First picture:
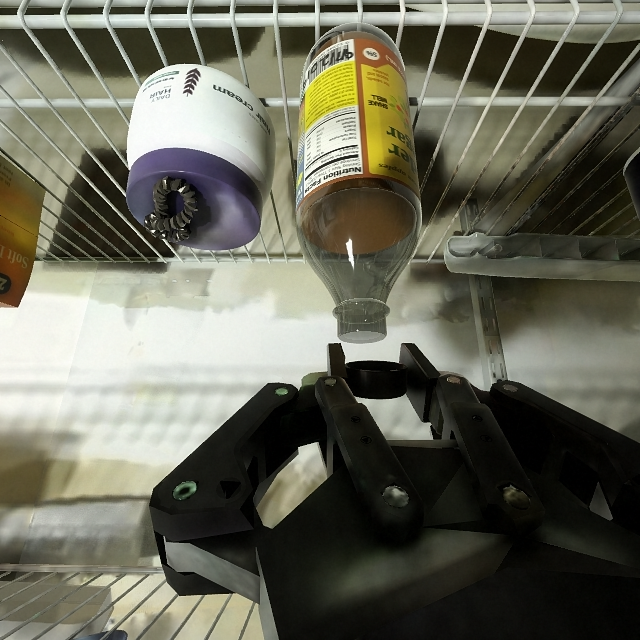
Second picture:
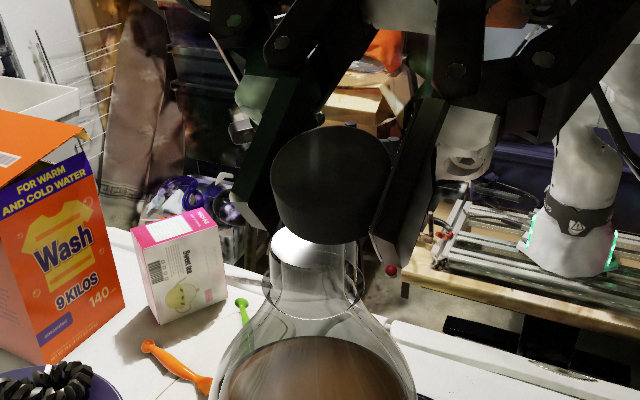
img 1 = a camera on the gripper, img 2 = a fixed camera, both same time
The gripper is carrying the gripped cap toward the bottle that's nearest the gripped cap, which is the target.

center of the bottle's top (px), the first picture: [361, 338]
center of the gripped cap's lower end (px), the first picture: [374, 365]
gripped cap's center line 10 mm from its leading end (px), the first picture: [374, 385]
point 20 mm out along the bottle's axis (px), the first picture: [362, 378]
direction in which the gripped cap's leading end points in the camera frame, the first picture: [0.00, -1.00, -0.04]
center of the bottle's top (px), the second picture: [312, 242]
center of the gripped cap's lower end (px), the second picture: [335, 198]
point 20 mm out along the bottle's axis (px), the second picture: [311, 176]
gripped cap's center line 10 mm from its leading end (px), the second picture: [330, 171]
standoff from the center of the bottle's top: 13.9 mm
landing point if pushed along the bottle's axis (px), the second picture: [334, 243]
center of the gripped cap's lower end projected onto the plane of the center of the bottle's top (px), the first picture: [373, 337]
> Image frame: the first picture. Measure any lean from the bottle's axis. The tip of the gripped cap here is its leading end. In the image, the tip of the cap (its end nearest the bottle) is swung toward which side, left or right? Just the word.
right
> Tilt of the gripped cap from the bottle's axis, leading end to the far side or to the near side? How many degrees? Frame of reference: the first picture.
21 degrees to the near side
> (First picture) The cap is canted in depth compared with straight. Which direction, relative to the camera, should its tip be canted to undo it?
Away from the camera
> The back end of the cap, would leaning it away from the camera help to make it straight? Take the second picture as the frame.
Yes
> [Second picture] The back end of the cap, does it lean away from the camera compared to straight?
No
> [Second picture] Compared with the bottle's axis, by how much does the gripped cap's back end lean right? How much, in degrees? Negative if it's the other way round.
-7
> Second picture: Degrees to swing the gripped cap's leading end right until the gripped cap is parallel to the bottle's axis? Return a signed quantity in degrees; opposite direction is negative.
-7
